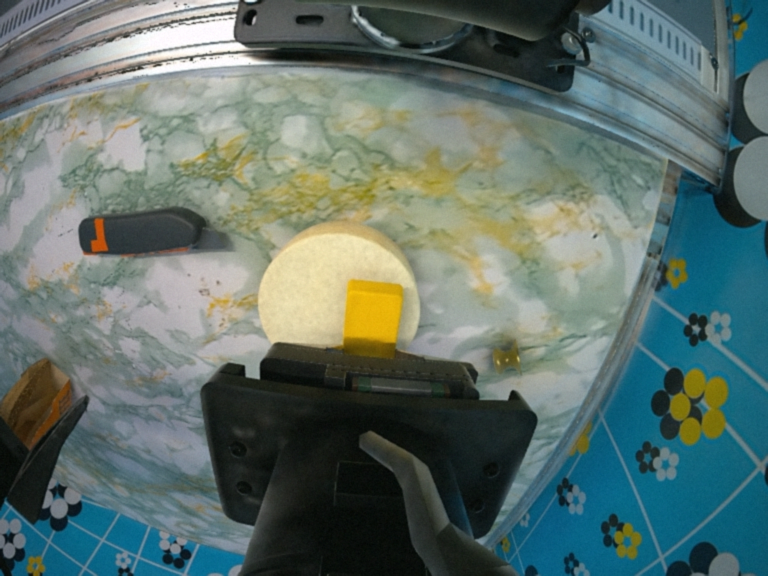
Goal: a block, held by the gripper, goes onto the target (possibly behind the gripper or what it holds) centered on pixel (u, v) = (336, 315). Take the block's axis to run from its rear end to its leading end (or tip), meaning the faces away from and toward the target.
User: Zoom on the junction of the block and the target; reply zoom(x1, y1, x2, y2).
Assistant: zoom(200, 216, 560, 576)
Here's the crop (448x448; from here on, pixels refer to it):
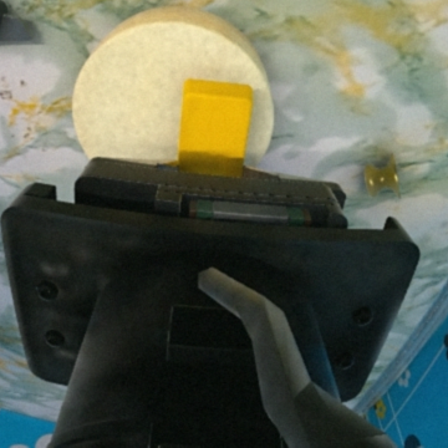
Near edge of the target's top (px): (181, 23)
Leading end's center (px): (207, 172)
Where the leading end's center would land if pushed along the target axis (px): (208, 156)
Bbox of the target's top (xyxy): [71, 22, 273, 204]
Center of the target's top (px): (170, 123)
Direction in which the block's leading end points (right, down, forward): [-0.03, -0.35, 0.94]
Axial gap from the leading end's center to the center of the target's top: 14.6 mm
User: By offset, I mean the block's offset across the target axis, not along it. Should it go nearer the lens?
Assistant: Yes
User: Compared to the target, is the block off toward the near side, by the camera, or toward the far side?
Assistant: Toward the far side, 15.8 mm.
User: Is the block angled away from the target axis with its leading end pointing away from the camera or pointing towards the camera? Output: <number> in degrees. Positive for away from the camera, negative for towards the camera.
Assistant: +3
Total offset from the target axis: 26.1 mm
